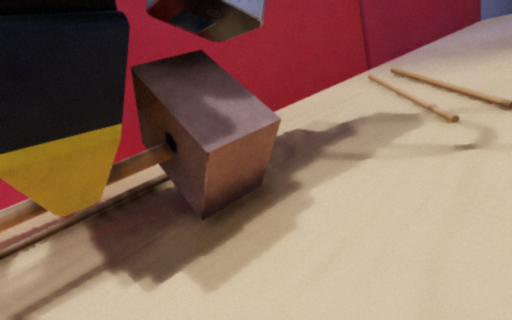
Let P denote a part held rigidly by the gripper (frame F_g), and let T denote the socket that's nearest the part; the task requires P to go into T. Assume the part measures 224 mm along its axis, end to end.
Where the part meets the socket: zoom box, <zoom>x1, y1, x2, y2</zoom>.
<zoom>90, 110, 190, 210</zoom>
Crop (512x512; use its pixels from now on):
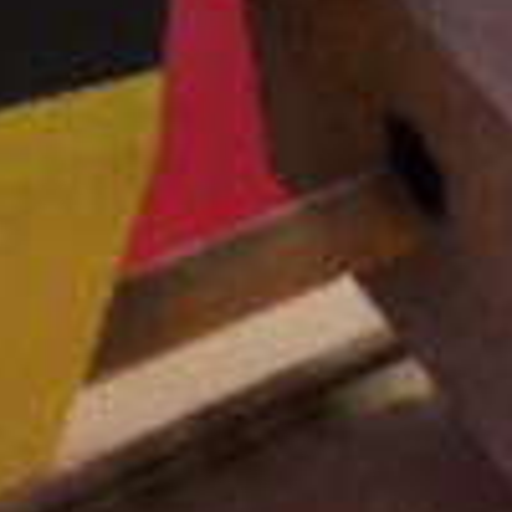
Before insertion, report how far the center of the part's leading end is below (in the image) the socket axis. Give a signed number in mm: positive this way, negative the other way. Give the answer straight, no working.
3
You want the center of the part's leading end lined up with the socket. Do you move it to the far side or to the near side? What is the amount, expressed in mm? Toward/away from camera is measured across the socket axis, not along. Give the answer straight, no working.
3 mm to the near side
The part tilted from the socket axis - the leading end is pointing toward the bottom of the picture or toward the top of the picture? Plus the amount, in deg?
0°
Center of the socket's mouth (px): (416, 167)
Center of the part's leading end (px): (401, 205)
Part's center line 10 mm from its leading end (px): (296, 249)
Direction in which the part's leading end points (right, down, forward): [0.74, -0.40, 0.54]
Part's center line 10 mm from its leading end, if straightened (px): (296, 249)
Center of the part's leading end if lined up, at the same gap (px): (398, 174)
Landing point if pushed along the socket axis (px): (419, 197)
